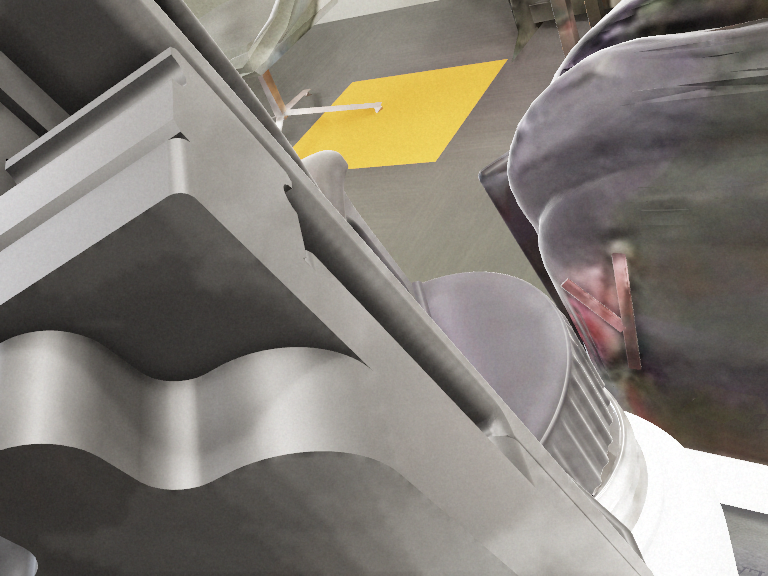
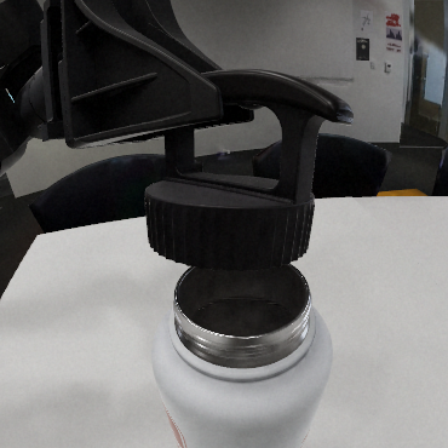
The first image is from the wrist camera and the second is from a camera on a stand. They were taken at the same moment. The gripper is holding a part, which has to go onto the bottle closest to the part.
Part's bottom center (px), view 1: [463, 455]
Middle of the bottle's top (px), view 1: [505, 446]
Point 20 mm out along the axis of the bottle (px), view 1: [481, 386]
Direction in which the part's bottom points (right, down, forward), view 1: [0.52, 0.64, 0.56]
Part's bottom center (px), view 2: [228, 238]
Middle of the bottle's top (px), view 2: [242, 287]
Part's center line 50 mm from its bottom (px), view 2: [230, 118]
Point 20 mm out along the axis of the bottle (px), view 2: [241, 246]
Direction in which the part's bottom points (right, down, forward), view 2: [0.01, 0.88, 0.48]
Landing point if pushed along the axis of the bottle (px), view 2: [229, 266]
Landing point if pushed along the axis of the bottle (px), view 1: [483, 499]
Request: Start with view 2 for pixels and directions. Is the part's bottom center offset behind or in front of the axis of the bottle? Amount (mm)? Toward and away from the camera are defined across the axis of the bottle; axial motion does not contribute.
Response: Behind, 15.1 mm
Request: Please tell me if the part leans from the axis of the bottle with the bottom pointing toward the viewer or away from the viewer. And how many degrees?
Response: Toward, 11°
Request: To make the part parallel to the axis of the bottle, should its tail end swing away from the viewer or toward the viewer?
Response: Toward
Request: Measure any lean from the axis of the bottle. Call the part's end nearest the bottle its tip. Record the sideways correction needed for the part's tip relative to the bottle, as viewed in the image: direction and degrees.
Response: Right, 4°
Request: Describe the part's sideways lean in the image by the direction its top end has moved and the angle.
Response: Right, 4°
